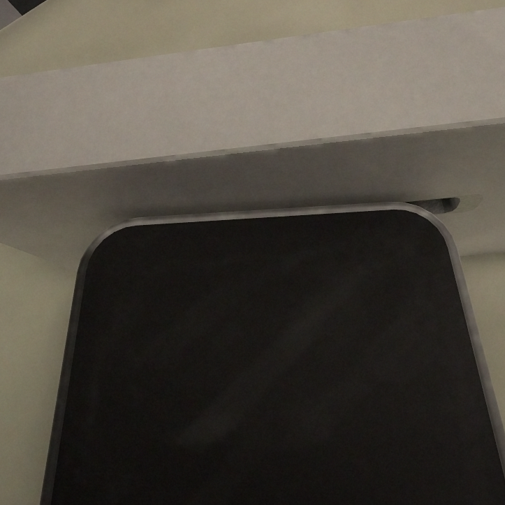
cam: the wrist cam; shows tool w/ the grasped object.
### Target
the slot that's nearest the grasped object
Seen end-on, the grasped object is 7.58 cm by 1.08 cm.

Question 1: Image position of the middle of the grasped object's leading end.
(265, 215)
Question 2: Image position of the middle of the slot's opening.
(290, 220)
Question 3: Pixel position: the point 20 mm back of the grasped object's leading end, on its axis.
(269, 310)
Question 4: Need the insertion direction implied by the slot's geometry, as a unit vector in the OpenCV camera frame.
[-0.05, -0.91, 0.42]
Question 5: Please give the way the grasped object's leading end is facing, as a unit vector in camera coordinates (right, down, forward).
[-0.05, -0.85, 0.53]
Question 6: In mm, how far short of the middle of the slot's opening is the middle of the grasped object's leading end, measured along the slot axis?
1.6 mm
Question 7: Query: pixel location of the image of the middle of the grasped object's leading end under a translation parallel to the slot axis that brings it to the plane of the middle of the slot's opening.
(265, 208)
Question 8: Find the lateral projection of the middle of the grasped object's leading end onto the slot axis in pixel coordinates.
(290, 227)
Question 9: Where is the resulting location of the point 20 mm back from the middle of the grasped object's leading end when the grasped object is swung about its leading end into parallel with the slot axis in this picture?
(269, 312)
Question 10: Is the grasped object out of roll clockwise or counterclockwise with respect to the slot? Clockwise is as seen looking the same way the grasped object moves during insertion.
clockwise
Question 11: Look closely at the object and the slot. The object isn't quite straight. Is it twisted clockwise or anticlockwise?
clockwise
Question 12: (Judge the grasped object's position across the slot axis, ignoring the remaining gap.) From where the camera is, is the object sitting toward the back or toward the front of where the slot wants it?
front
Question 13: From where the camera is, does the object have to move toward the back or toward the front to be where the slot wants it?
back
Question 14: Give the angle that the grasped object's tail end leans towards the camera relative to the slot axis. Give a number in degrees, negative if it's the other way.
+7
